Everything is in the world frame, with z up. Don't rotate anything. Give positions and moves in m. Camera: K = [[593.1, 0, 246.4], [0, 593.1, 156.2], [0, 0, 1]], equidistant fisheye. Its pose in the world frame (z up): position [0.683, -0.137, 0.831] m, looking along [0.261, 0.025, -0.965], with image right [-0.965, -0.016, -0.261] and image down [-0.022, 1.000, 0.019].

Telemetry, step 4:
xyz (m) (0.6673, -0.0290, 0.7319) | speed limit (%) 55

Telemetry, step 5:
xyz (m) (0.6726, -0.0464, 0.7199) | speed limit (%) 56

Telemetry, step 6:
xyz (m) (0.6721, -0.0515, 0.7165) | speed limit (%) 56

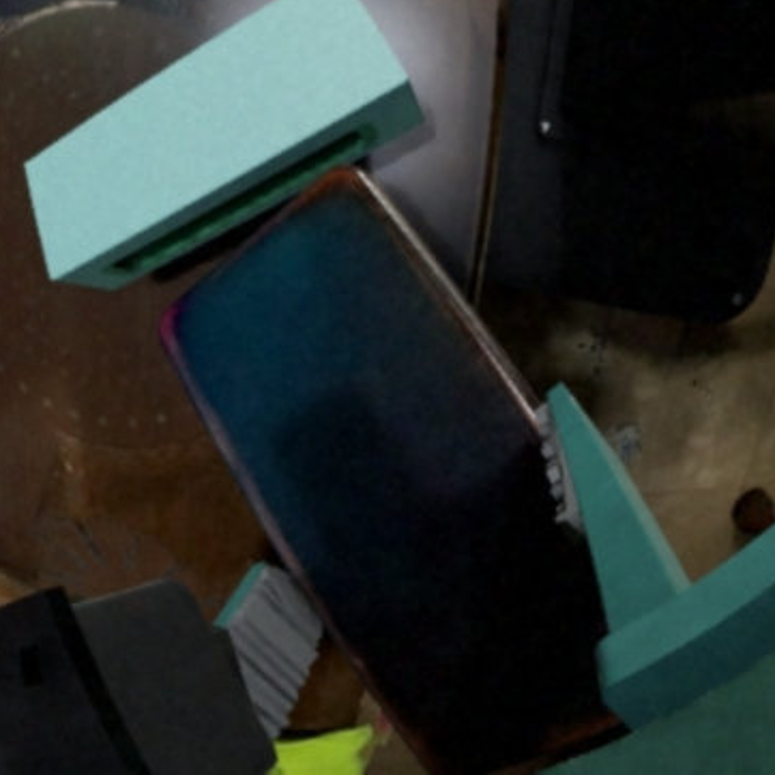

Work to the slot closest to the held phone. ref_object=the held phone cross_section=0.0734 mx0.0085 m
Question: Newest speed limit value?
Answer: 56%
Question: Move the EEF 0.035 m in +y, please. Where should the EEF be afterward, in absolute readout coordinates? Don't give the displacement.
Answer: (0.6721, -0.0165, 0.7165)
